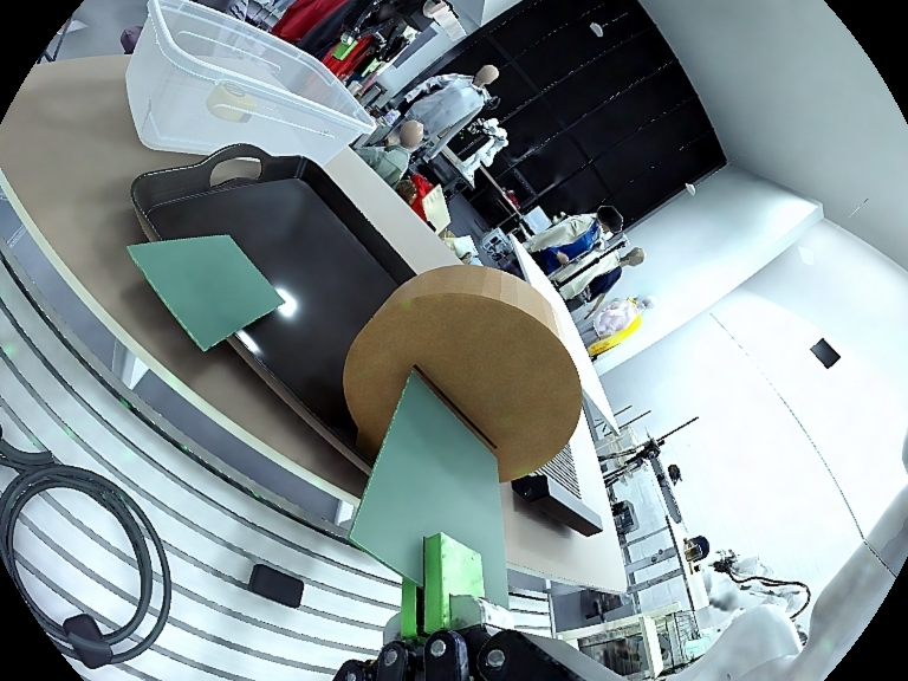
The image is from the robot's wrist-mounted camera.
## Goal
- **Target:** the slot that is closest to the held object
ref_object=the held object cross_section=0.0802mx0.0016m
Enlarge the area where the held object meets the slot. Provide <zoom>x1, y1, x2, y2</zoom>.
<zoom>320, 330, 600, 610</zoom>
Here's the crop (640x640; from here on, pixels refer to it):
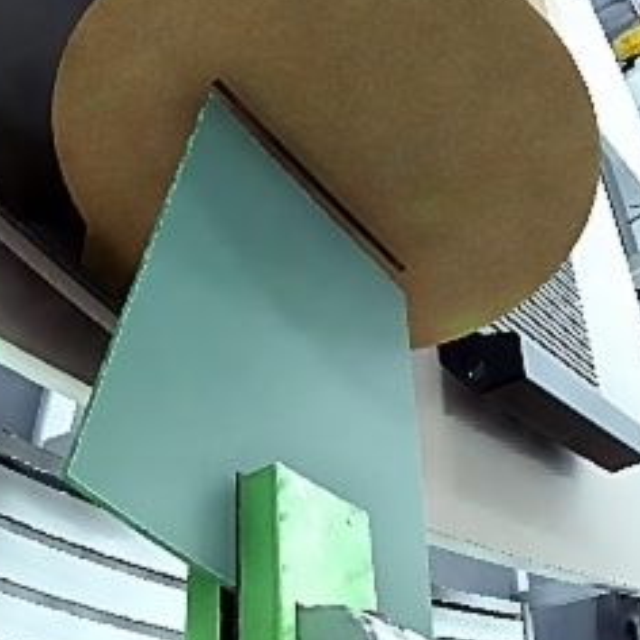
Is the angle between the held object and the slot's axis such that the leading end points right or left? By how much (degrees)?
Left, 4°
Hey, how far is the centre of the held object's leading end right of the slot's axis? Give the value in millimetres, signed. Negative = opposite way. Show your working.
Leading end at (311, 201), slot at (315, 183)
Gap along the axis ≈ 8.0 mm
Pushed straight in, it lands at (315, 183)
Its miss has a component of 0.4 px left
Scale that way ≈ 3.68 px/mm
Offset = 0.4 / 3.68 = 0.1 mm
Final answer: -0.1
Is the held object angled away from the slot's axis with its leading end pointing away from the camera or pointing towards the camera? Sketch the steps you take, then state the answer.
If it were straight, the held object would be seen about 42° from end-on
It's seen about 31° from end-on
Its back end leans 42 - 31 = 11° towards the camera, so its leading end points away from the camera
Final answer: Away
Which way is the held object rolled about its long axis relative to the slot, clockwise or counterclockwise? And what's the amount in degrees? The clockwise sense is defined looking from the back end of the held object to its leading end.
Counterclockwise, 1°
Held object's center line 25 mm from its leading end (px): (307, 256)
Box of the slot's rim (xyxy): [211, 78, 407, 272]
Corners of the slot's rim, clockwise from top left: (211, 82), (218, 78), (407, 269), (400, 272)
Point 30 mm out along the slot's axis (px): (299, 261)
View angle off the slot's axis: 40°
